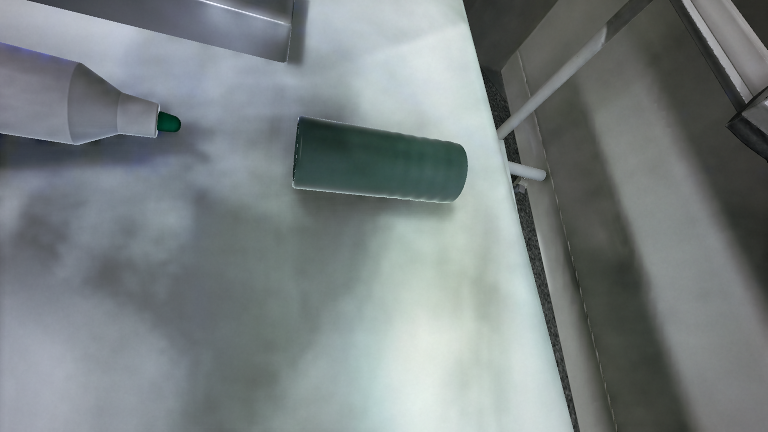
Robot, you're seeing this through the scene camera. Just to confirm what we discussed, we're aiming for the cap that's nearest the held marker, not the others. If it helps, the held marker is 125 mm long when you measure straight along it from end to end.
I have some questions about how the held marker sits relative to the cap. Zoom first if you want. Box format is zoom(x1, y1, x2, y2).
zoom(30, 0, 440, 410)
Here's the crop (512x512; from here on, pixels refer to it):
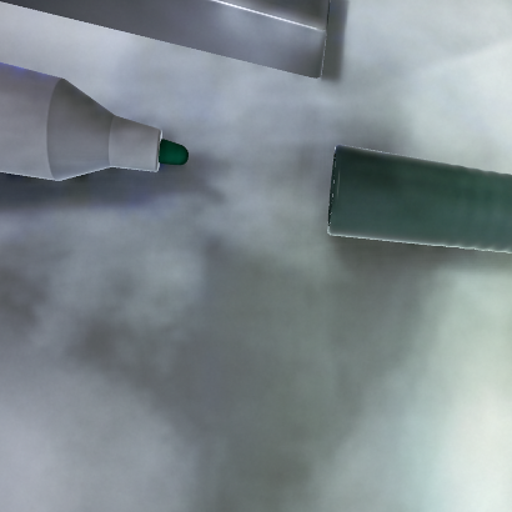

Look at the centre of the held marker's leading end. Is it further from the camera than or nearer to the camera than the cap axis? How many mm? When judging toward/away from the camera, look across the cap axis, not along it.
Hard to tell from this view: probably between 19.0 mm nearer and 5.0 mm further. A closer look or another angle would help.

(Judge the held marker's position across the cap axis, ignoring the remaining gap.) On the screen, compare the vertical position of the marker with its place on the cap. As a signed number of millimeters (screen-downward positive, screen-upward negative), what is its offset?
-2.3 mm

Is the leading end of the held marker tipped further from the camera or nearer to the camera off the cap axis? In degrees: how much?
Further, 14 degrees

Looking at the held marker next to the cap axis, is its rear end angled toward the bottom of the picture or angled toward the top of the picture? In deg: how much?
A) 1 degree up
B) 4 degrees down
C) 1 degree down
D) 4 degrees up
D

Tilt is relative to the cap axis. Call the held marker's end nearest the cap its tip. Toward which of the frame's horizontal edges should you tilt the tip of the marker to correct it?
Toward the top edge
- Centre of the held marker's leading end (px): (188, 156)
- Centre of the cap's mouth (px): (331, 190)
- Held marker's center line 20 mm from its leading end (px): (25, 123)
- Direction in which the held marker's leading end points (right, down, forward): [0.83, 0.09, 0.54]
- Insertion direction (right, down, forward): [0.95, 0.08, 0.32]

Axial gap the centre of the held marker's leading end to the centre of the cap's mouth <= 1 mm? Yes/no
No
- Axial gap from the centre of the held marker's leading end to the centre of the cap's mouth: 24.0 mm
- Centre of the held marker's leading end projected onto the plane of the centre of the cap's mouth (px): (332, 178)
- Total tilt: 14 degrees
